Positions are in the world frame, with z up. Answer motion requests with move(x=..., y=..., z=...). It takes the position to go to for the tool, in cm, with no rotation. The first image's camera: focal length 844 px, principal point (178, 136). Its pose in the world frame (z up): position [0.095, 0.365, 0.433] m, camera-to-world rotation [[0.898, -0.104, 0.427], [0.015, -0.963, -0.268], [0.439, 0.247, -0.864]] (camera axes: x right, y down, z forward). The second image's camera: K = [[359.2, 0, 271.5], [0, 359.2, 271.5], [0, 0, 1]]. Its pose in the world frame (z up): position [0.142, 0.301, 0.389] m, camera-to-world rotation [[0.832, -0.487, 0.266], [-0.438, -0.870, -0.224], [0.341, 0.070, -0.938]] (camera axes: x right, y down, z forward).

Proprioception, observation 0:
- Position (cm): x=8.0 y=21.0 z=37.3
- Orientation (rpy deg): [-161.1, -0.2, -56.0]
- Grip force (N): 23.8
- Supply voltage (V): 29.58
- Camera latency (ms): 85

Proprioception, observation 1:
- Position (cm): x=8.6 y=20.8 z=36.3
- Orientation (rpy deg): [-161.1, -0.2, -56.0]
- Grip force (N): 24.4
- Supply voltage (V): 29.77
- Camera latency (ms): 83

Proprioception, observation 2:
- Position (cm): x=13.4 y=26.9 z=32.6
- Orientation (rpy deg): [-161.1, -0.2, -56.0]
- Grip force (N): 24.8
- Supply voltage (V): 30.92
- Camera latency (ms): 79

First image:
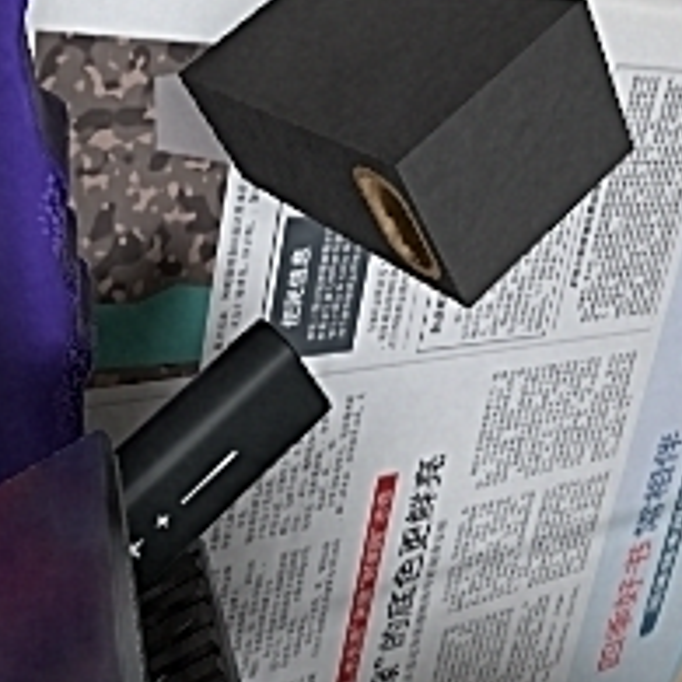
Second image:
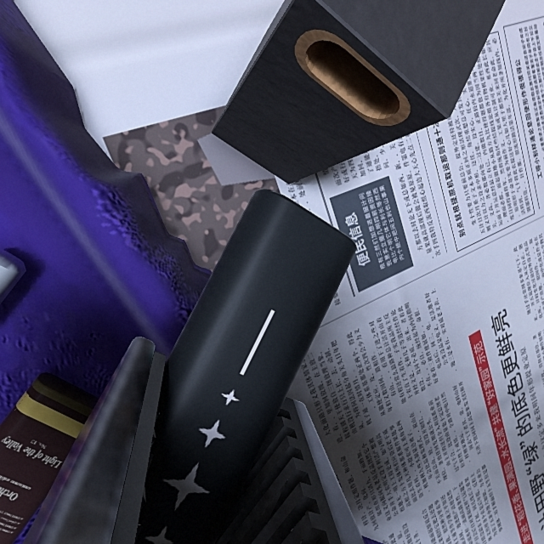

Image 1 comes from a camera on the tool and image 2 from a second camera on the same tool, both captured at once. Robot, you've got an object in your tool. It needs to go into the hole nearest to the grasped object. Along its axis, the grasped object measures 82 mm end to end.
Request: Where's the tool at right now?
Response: x=13.4 y=26.9 z=32.6
